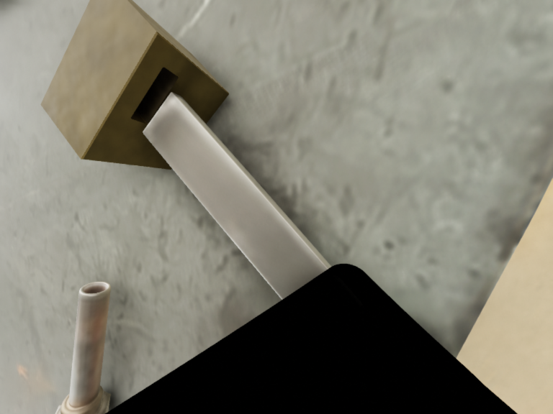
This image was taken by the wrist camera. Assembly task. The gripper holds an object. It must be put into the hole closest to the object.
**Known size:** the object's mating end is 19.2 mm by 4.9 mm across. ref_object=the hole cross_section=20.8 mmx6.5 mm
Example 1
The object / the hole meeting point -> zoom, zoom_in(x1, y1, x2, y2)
zoom_in(80, 10, 360, 290)
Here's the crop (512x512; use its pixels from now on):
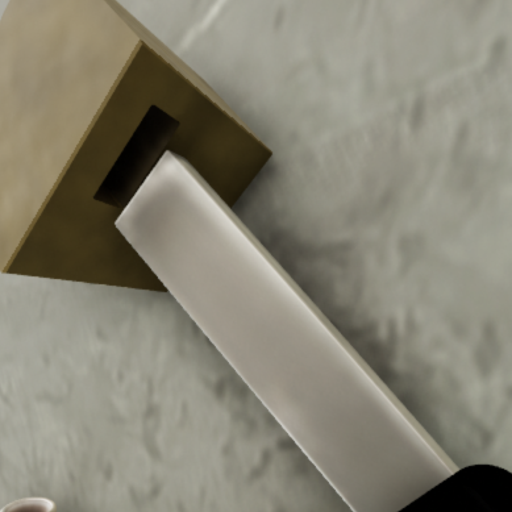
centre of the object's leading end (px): (148, 189)
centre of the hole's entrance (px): (136, 160)
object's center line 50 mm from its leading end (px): (311, 380)
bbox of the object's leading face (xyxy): [112, 146, 184, 227]
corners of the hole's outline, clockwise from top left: (152, 103), (180, 123), (123, 209), (92, 198)
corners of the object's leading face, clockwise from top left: (166, 146), (184, 156), (132, 227), (112, 223)
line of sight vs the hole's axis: 43.6°
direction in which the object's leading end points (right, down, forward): [-0.66, -0.75, 0.05]
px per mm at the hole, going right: 5.4
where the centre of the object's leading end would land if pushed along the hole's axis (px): (142, 183)
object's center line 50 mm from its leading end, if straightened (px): (308, 377)

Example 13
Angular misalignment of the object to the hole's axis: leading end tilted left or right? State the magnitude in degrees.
left, 0.1°

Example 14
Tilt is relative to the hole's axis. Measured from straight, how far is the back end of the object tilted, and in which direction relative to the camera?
5.7°, away from the camera

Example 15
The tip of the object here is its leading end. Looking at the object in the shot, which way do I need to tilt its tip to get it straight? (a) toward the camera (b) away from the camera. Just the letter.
b

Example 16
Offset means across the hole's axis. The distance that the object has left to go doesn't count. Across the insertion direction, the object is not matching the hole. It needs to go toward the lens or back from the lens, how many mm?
Toward the lens, 5 mm.

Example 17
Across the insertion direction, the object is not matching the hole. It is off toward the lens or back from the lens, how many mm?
Back from the lens, 5 mm.
